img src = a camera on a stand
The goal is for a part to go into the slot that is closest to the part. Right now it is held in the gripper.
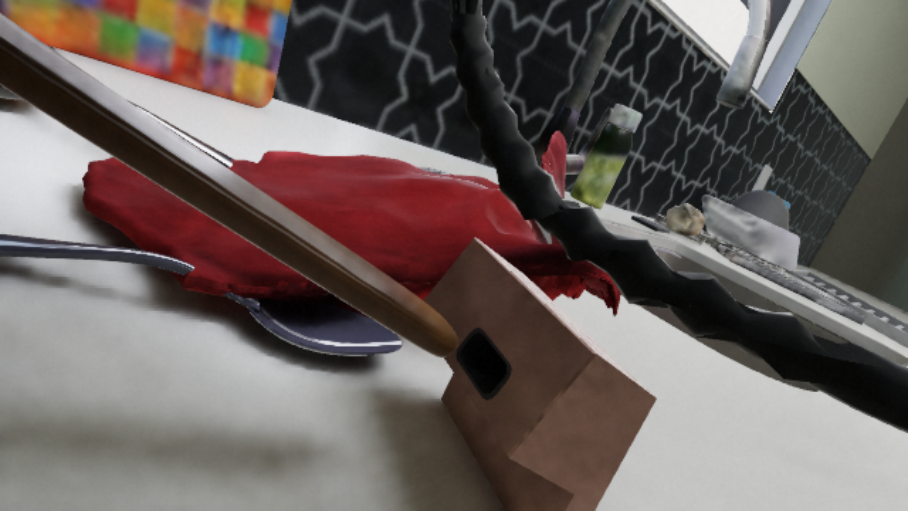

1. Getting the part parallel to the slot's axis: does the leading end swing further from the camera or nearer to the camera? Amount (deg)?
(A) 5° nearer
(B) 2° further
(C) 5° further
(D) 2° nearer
A

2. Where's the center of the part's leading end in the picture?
x=450, y=342

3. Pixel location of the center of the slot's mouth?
x=482, y=361

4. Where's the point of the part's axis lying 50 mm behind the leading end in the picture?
x=288, y=233

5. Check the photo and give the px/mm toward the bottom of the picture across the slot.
4.0

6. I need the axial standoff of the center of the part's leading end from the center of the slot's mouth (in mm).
11.1 mm

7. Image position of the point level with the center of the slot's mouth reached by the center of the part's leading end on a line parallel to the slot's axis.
x=481, y=362

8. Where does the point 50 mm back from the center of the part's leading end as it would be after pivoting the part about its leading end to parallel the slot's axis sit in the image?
x=280, y=233

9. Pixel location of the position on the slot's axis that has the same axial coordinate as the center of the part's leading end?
x=451, y=341
